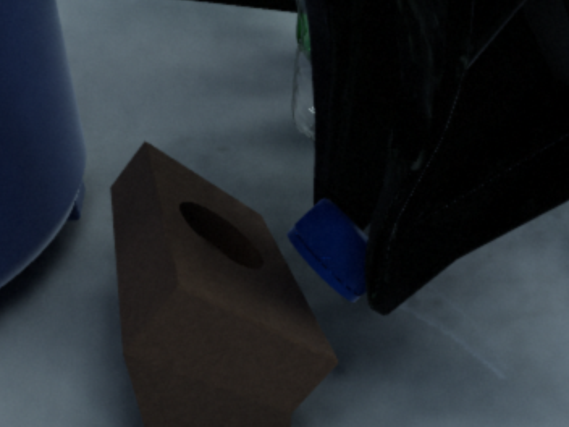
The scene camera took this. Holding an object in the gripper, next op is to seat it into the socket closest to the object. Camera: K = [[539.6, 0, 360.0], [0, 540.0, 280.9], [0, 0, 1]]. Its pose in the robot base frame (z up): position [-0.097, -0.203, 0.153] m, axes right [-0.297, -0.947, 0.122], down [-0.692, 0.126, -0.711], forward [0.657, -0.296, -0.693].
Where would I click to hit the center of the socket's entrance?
(223, 235)
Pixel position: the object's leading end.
(321, 267)
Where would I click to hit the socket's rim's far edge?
(235, 227)
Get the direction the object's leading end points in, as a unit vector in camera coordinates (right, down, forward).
[-0.72, 0.68, 0.11]
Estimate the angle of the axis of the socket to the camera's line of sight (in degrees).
73°
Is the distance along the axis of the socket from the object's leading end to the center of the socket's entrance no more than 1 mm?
No
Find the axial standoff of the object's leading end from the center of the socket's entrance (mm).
12.3 mm
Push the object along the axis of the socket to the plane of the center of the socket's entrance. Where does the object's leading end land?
(295, 296)
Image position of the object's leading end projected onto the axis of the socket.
(248, 204)
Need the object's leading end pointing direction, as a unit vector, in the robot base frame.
[-0.19, 0.74, -0.65]
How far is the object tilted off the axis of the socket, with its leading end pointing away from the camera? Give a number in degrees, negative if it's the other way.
-4
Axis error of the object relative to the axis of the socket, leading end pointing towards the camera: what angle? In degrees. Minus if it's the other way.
+4
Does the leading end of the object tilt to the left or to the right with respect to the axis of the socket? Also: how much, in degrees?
Left, 5°
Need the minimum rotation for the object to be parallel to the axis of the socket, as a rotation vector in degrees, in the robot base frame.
[-7, -1, 0]
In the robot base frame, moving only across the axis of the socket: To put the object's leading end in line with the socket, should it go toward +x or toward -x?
+x
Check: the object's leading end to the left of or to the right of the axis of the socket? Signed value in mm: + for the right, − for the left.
+28.4
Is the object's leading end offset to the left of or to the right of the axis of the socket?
Right
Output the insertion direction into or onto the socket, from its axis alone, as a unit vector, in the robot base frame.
[-0.18, 0.65, -0.74]
